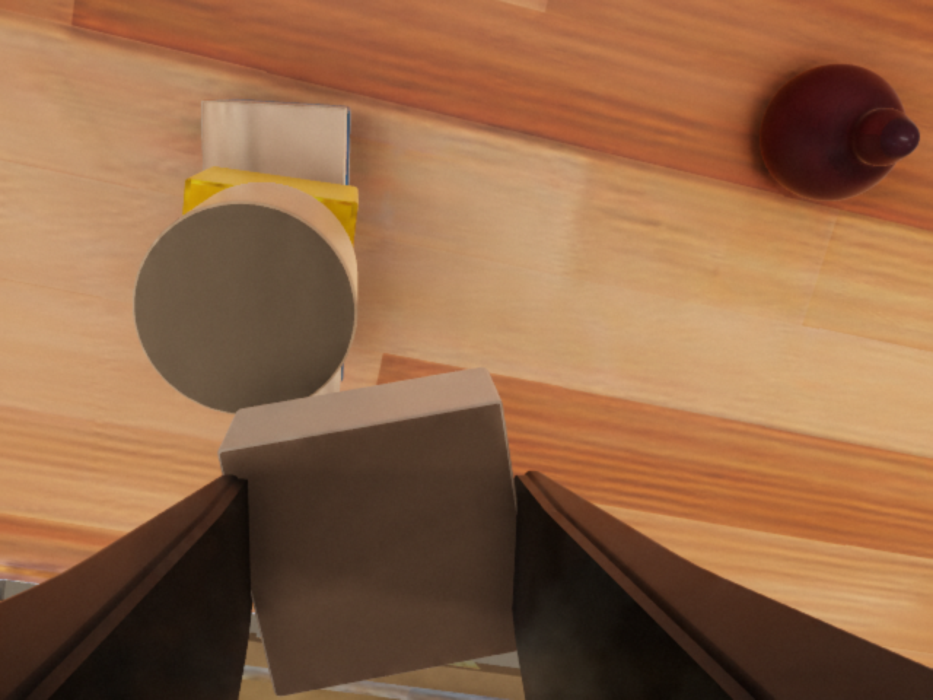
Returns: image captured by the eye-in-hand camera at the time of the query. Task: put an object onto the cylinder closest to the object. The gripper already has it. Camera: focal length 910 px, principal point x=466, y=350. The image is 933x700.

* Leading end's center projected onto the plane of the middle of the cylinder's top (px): x=379, y=433
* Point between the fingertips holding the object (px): x=377, y=500
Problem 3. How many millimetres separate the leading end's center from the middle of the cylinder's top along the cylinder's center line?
Hard to tell from nearly end-on: probably 13 to 27 mm. A look from the side would help.
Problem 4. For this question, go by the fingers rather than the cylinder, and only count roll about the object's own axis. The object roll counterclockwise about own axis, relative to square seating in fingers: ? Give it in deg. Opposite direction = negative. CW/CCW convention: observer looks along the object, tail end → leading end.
11
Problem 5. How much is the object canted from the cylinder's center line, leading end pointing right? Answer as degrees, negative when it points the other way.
1
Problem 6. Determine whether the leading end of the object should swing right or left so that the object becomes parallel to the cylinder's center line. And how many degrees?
1 degree left
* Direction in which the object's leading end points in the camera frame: [-0.10, -0.24, 0.97]
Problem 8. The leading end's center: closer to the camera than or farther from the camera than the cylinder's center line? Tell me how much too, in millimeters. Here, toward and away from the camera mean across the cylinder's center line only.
15 mm farther
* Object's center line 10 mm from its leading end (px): x=384, y=536
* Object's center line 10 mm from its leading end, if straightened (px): x=386, y=538
